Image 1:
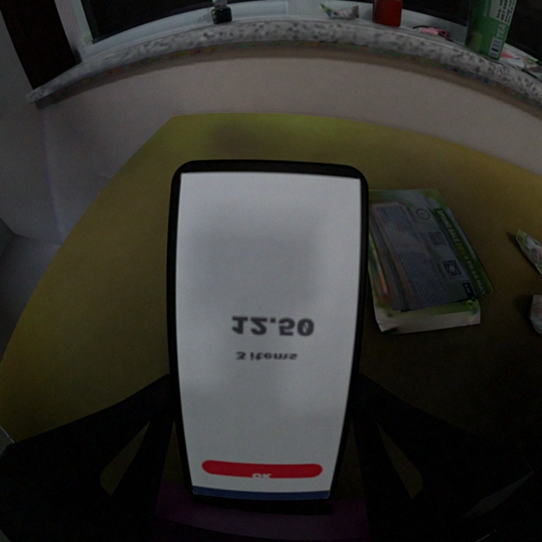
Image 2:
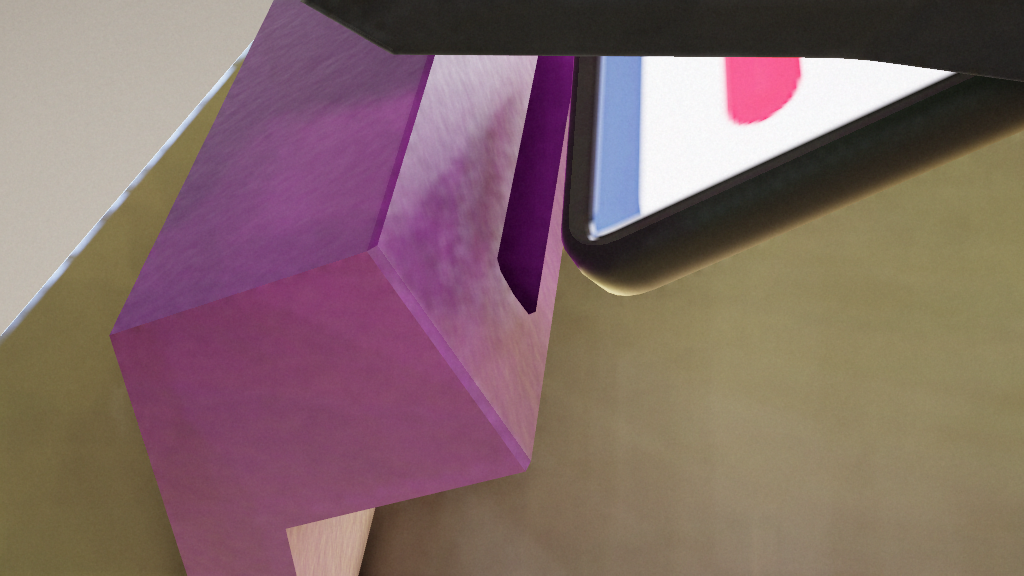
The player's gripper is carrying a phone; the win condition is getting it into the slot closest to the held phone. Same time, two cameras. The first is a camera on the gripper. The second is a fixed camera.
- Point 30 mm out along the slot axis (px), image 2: (764,25)
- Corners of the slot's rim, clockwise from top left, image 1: (193,491), (333,504), (335,514), (187,500)
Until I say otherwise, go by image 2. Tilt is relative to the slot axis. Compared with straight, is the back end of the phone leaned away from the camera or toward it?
Toward the camera
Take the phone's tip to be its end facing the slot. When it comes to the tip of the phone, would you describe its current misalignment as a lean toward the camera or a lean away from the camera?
Away
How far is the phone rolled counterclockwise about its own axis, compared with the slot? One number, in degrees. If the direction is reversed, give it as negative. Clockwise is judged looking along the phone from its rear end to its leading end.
+6.2
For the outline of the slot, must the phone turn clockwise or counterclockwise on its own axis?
Clockwise
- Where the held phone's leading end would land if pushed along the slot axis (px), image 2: (550,101)
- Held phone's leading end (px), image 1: (260,500)
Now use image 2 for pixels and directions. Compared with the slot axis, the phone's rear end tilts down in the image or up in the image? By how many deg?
Up, 7.8°
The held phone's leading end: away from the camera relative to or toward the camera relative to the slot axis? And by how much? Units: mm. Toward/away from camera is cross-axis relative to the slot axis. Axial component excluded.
Away, 0.3 mm
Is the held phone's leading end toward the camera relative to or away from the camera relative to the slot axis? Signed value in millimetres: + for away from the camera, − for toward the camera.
+0.3
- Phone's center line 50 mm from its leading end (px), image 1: (262,430)
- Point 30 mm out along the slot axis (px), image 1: (261,464)
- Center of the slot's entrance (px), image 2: (550,101)
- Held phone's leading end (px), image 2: (582,90)
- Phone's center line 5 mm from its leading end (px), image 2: (614,73)
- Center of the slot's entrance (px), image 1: (260,507)
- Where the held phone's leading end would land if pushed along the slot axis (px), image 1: (260,506)
